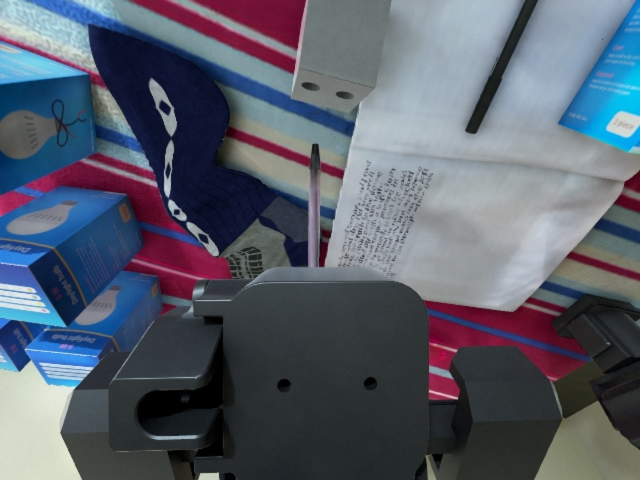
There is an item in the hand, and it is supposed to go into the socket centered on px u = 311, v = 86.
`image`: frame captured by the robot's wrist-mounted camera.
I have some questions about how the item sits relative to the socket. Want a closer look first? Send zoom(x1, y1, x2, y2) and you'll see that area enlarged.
zoom(240, 60, 390, 210)
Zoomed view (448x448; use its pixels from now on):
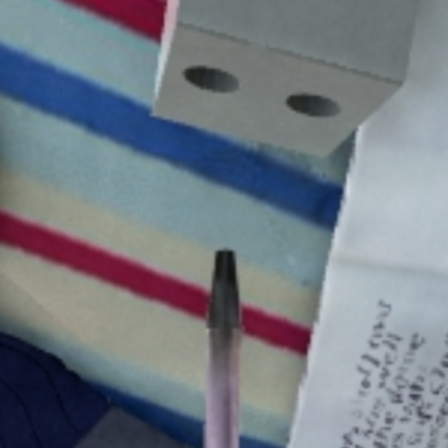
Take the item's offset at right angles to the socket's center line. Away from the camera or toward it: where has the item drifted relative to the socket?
Away from it
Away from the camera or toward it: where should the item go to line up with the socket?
Toward it
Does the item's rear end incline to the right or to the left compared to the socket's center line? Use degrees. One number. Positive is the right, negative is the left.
9
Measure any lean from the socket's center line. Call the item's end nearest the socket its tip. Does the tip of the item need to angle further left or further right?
Further right
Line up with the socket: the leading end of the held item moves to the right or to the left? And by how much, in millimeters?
Left, 8 mm
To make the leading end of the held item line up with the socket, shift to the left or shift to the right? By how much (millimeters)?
Left, 8 mm
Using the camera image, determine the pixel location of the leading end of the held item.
[225, 246]
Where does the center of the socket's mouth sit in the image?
[212, 79]
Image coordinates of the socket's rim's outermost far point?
[211, 91]
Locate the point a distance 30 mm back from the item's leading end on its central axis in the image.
[223, 390]
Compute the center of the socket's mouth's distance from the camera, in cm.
18.5 cm
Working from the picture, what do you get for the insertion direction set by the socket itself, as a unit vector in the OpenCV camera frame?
[0.17, -0.97, -0.15]
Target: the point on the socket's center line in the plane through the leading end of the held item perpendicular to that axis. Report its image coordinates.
[188, 233]
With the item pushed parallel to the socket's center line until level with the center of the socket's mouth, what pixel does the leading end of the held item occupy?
[248, 99]
